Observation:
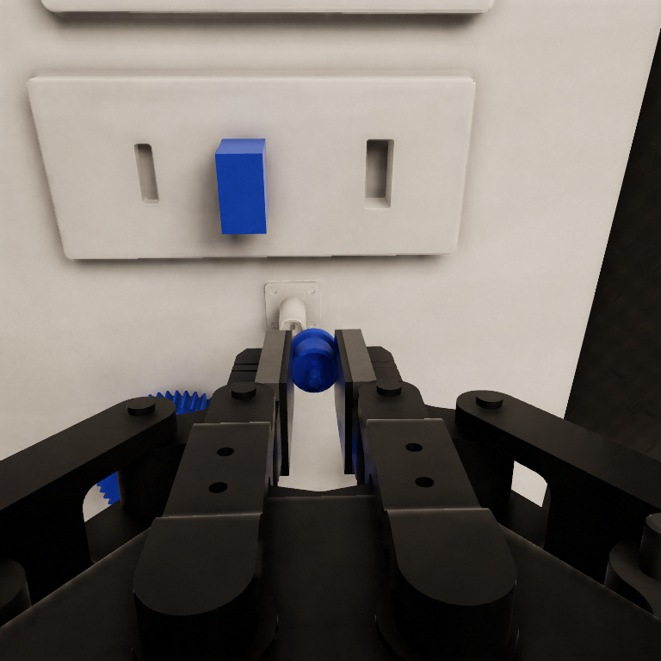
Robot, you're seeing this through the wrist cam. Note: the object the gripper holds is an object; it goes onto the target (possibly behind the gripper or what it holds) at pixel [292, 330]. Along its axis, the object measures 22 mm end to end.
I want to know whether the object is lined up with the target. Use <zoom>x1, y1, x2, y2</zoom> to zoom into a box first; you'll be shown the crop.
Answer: <zoom>250, 320, 410, 480</zoom>
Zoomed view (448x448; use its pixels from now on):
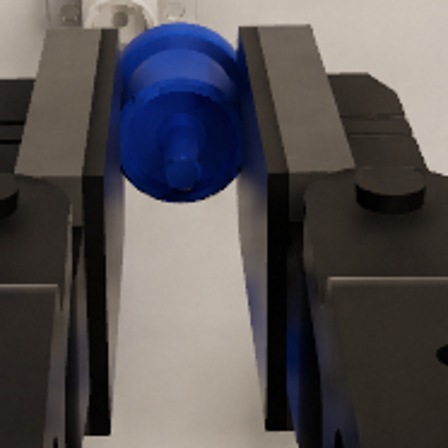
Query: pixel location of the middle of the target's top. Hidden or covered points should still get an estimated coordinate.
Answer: (119, 30)
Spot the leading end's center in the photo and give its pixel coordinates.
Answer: (178, 85)
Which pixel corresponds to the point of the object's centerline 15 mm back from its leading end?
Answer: (181, 144)
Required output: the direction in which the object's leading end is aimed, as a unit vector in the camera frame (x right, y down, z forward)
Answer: [-0.04, -0.33, 0.94]
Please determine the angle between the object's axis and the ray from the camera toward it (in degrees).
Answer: 21.4°
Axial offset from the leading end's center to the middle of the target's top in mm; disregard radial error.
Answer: 16 mm
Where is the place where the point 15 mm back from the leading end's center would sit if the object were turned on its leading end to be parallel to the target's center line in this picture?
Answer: (182, 170)
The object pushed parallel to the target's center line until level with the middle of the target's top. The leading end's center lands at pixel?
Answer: (175, 8)
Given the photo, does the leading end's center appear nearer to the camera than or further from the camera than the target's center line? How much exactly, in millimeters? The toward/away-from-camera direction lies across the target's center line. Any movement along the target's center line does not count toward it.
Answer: nearer, 3 mm
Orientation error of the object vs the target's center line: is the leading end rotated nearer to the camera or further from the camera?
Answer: further
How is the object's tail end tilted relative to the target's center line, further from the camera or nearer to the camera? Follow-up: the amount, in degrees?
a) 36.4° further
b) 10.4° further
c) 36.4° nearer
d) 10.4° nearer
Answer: d
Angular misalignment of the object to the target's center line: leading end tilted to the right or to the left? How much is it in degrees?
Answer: right, 0.5°
